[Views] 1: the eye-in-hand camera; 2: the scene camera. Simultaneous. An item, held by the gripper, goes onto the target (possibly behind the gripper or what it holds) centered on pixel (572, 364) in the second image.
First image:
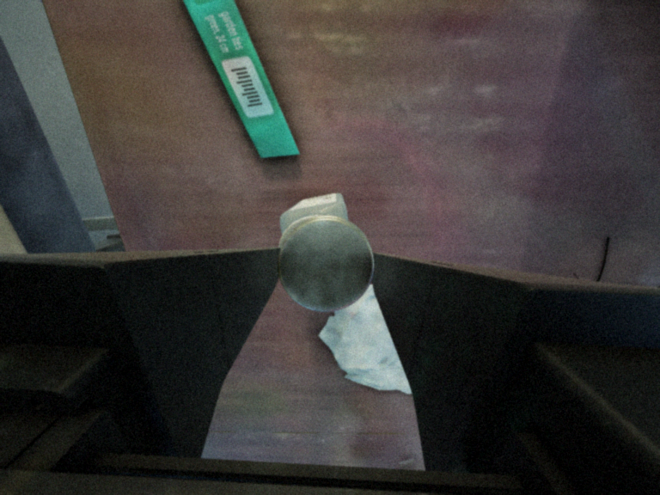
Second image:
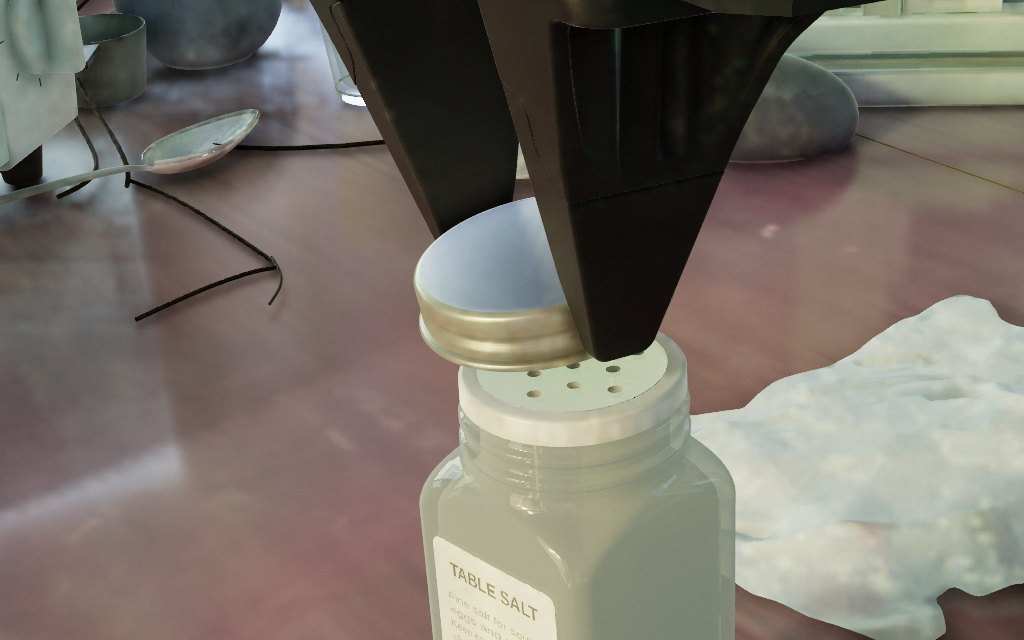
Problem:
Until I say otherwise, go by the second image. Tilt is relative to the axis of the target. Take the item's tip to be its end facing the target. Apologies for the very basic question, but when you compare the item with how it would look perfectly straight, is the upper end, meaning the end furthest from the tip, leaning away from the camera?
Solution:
No
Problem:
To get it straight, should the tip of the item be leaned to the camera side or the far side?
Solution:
Lean it 4° to the camera side.
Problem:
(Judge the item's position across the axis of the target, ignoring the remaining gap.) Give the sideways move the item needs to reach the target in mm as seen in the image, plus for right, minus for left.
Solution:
+3.8 mm
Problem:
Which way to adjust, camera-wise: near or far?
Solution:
Near.
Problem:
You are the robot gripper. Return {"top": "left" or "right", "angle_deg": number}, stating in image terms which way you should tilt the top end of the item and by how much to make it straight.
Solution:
{"top": "right", "angle_deg": 8}
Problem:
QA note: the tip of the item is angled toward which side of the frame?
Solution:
Right
